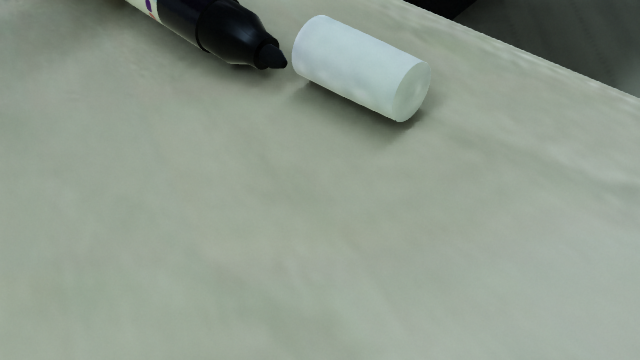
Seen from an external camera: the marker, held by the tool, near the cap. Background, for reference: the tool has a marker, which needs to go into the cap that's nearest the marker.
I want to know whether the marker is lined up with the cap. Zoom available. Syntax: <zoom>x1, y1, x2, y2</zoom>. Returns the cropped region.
<zoom>130, 0, 350, 220</zoom>
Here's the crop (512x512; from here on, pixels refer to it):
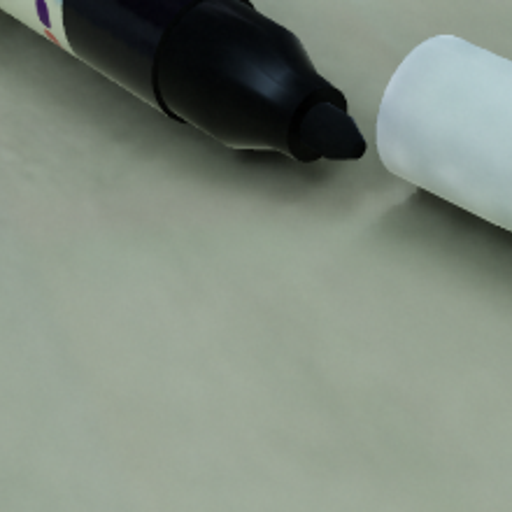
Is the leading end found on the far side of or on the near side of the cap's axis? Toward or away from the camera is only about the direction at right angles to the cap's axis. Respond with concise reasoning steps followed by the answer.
Leading end at (362, 151), cap at (427, 106)
Gap along the axis ≈ 2.2 mm
Pushed straight in, it lands at (378, 160)
Its miss has a component of 21.1 px to the near side
Scale that way ≈ 6.07 px/mm
Offset = 21.1 / 6.07 = 3.5 mm
Answer: Near side
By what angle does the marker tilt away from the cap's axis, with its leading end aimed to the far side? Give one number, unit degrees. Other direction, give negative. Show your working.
Leading end at (362, 151)
30 mm back along its center line: (169, 34)
If it were straight, that would be at (157, 48)
The difference has a component of 5.0 px to the far side
At about 6.82 px/mm, that's 5.0 / 6.82 = 0.7 mm
Its back end leans asin(0.7 / 30) = 1° that way, so its leading end points to the near side
Answer: -1
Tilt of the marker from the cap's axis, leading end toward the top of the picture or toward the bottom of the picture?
Down
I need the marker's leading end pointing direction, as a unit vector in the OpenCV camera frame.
[0.70, 0.50, -0.50]
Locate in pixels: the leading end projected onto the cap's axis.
(410, 98)
